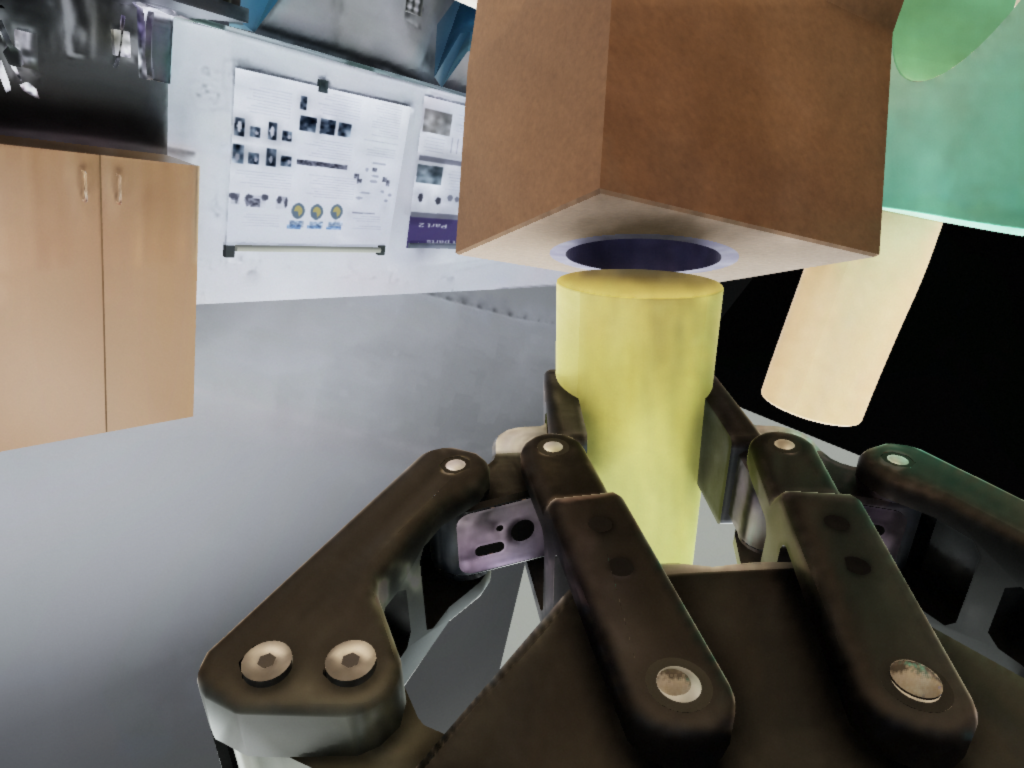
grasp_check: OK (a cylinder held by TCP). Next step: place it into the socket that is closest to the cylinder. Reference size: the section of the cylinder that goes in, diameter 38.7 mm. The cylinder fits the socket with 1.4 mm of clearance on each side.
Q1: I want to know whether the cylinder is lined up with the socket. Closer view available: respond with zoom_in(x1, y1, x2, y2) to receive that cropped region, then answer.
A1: zoom_in(434, 90, 1024, 680)
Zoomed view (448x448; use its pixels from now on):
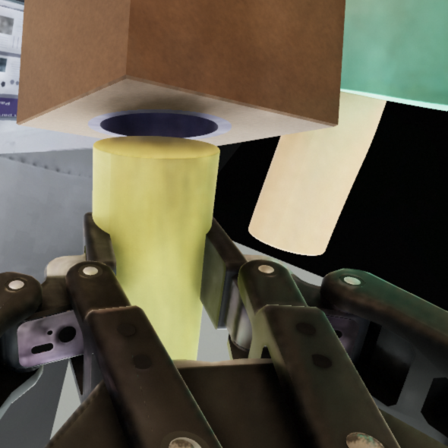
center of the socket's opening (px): [157, 127]
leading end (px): [154, 145]
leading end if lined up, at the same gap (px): [156, 157]
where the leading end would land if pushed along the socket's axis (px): [157, 110]

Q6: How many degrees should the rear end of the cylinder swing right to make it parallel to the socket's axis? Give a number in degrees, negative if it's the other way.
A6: 0

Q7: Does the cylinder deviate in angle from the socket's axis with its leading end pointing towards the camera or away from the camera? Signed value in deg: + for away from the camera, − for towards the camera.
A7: -20

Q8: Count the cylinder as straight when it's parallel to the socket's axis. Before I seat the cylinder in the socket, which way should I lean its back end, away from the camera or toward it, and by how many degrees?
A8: Toward the camera, by 20 degrees.

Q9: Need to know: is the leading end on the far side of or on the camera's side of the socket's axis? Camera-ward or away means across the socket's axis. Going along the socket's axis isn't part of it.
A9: camera's side

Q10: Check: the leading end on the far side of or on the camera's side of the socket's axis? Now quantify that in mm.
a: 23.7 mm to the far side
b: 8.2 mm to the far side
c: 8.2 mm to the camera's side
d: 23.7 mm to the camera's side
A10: d
